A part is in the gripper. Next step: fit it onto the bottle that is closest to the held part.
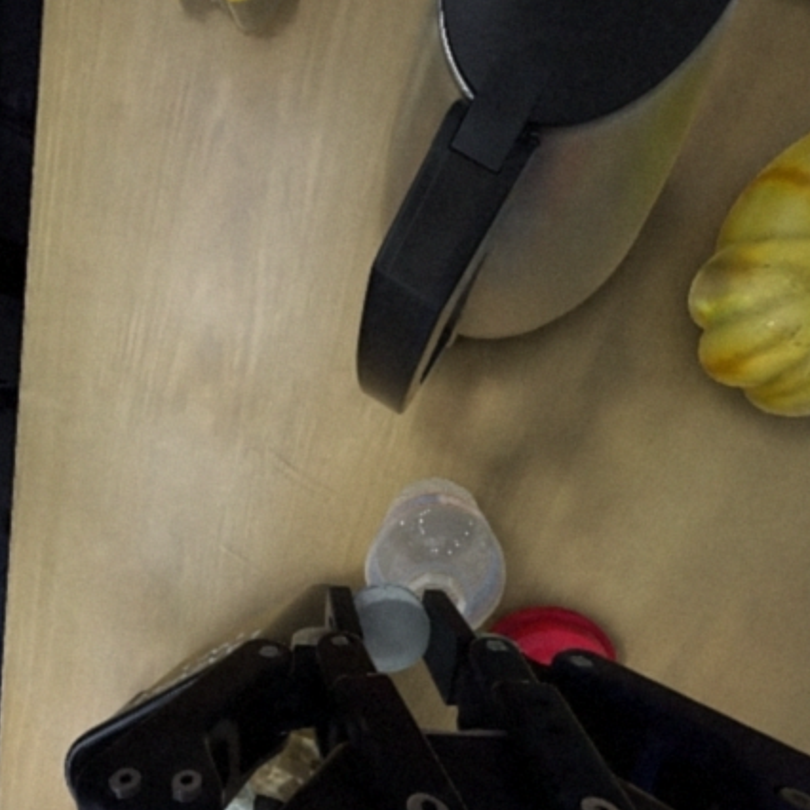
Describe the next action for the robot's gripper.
Tilt the part's tail end 15° to the left and 4° toward the viewer, pivoting on its leading end. Shift the part 17.2 mm to the right and 3.1 mm away from the viewer. Then push it straight on.
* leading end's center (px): [382, 620]
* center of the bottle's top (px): [433, 607]
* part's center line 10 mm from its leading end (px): [387, 633]
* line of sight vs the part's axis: 28°
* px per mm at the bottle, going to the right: 2.7
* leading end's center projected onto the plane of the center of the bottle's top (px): [389, 594]
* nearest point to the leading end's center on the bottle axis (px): [433, 635]
